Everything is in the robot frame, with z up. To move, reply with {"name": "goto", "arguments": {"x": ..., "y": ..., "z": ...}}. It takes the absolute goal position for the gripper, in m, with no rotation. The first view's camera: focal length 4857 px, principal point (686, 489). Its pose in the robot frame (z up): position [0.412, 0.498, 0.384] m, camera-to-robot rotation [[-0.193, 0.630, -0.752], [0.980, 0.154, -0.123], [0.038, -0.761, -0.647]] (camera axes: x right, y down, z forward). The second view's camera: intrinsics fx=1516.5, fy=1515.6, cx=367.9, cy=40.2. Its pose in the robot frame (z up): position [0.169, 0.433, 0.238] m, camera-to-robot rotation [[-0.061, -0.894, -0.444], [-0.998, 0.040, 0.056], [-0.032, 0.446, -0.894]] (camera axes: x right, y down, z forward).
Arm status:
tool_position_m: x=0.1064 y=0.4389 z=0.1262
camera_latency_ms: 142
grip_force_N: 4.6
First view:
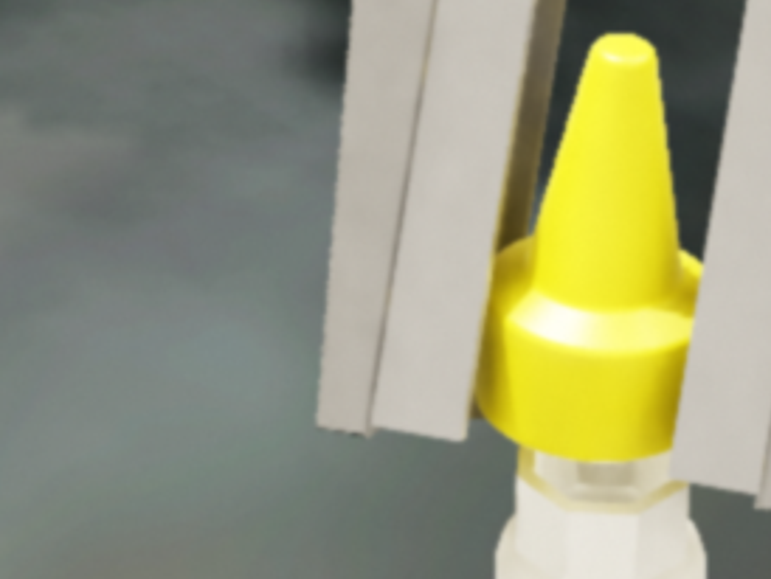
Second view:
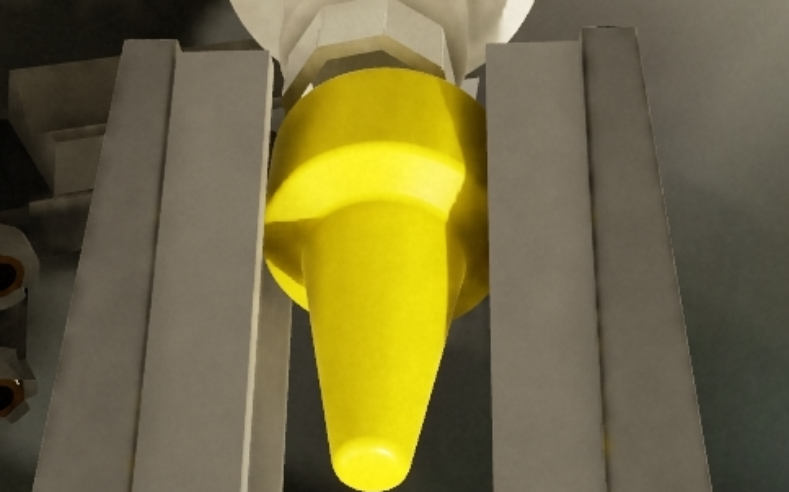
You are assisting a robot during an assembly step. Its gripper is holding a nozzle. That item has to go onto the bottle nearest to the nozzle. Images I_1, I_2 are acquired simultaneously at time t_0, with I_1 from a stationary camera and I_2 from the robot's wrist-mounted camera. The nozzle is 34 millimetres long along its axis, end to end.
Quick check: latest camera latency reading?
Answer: 142 ms
